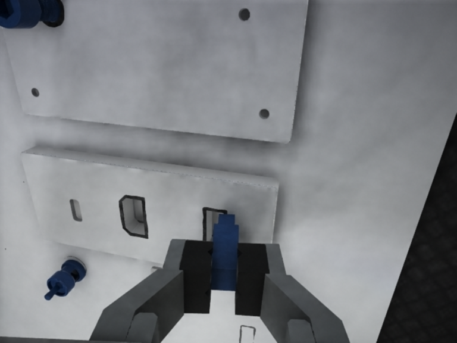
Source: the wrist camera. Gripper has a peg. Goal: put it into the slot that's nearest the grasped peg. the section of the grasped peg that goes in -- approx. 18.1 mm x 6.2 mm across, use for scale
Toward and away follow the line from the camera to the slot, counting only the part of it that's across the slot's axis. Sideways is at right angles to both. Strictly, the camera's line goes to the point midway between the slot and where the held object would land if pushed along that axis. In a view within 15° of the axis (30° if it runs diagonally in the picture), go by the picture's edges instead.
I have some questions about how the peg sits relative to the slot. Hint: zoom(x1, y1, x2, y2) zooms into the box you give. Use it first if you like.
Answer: zoom(170, 190, 300, 320)
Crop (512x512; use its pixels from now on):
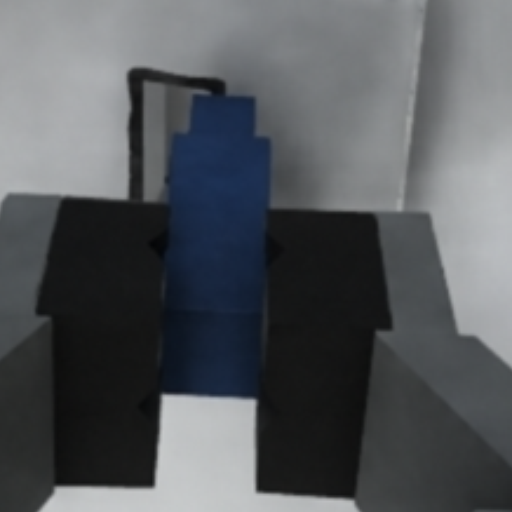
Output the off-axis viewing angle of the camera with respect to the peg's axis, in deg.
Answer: 36
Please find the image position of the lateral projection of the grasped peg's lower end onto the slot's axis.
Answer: [170, 176]
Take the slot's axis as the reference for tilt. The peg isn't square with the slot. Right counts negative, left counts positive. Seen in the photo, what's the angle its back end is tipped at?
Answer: -12°
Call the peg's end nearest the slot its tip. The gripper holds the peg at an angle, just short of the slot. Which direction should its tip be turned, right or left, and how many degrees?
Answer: Right, 12 degrees
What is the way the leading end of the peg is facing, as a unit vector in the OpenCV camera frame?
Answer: [0.02, -0.43, 0.90]
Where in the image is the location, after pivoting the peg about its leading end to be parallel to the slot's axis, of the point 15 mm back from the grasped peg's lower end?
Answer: [180, 265]
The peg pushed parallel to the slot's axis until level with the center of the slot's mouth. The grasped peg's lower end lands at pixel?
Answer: [225, 157]
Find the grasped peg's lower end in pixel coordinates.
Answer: [220, 169]
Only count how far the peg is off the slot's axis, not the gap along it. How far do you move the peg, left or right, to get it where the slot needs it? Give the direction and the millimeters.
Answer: 4 mm left
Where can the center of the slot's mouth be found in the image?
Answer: [175, 163]
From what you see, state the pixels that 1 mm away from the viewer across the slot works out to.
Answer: 7.6
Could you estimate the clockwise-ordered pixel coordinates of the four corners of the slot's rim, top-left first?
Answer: [142, 80], [213, 91], [208, 243], [140, 230]
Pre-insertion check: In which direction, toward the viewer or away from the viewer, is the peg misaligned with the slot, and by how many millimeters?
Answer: Toward the viewer, 3 mm
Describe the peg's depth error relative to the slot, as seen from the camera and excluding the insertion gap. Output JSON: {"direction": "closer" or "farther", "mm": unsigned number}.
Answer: {"direction": "closer", "mm": 3}
